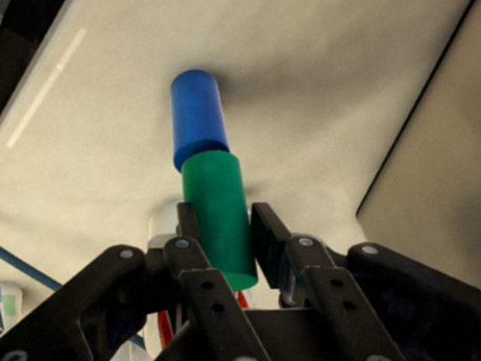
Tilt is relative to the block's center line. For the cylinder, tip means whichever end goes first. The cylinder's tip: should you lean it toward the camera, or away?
away
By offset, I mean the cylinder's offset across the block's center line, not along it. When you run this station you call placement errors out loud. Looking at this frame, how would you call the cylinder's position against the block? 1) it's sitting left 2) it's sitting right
2
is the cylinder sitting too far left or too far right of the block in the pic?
too far right
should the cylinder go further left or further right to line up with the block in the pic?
further left
